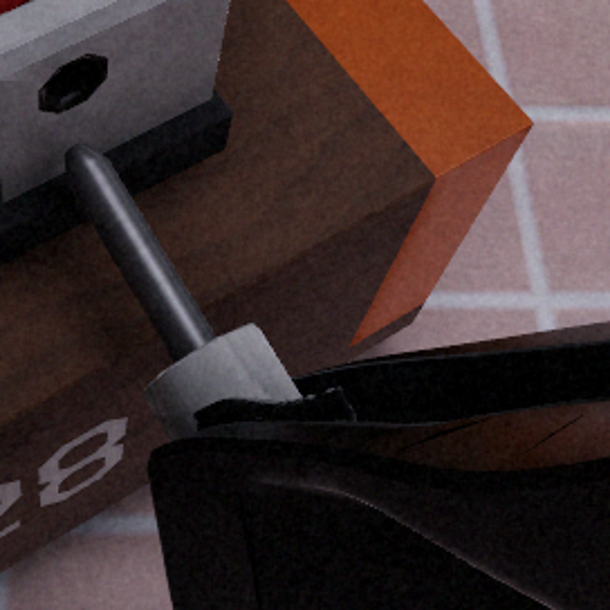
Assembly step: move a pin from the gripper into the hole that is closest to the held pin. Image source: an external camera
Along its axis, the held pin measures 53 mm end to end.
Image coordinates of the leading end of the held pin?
(74, 148)

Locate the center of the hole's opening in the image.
(72, 84)

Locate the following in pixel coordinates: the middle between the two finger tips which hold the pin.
(244, 491)

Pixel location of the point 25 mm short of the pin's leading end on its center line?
(194, 349)

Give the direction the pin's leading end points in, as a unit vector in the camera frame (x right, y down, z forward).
[-0.50, -0.83, 0.25]

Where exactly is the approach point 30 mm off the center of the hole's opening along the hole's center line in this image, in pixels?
(244, 320)

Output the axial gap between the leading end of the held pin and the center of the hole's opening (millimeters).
1.2 mm

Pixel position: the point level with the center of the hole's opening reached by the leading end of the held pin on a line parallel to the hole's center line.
(68, 140)

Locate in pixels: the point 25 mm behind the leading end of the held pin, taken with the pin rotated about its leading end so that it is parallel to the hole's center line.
(205, 333)

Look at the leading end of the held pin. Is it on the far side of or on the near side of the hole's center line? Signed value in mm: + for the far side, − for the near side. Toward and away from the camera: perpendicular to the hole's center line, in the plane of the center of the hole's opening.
9.2

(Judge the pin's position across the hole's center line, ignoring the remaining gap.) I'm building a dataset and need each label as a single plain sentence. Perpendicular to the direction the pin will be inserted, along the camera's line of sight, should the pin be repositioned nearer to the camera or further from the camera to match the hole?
It should be repositioned nearer to the camera.

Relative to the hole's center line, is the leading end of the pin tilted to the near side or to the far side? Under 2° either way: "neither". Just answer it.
near side

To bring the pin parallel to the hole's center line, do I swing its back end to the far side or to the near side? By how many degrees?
near side, 7°

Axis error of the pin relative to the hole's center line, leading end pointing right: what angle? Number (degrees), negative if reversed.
4
